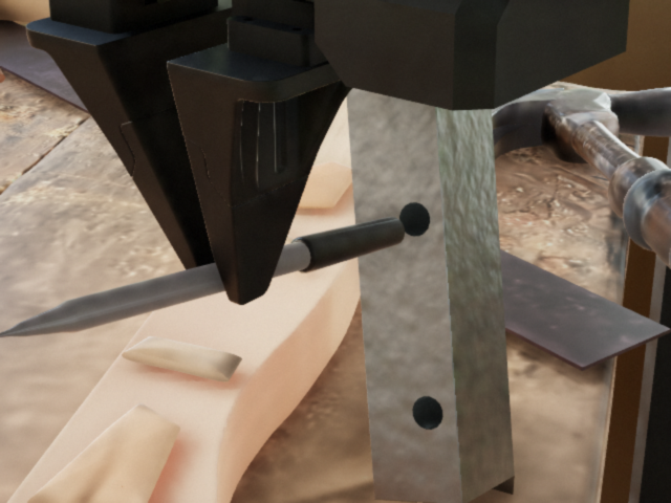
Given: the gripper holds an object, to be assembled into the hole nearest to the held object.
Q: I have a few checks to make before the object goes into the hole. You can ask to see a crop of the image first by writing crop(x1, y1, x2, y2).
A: crop(320, 130, 510, 320)
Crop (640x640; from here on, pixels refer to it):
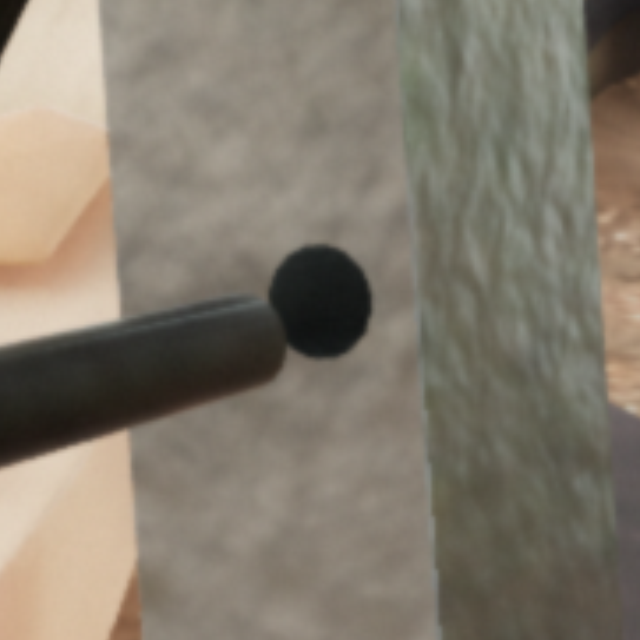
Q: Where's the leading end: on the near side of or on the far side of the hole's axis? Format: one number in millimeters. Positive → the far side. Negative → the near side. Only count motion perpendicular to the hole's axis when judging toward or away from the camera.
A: -3.8
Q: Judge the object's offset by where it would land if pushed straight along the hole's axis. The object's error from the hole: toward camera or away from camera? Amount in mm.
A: Toward camera, 3.8 mm.
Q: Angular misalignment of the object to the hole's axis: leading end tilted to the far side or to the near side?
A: Near side
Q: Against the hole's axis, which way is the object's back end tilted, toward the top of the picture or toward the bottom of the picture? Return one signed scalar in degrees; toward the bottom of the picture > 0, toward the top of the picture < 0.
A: 3
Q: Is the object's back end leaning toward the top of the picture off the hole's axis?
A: No
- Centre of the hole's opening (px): [320, 302]
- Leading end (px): [257, 337]
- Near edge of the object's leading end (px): [296, 331]
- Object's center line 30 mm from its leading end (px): [39, 395]
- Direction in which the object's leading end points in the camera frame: [0.62, -0.17, 0.76]
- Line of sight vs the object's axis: 38 degrees
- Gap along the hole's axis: 20.1 mm
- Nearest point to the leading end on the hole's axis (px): [215, 319]
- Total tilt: 10 degrees
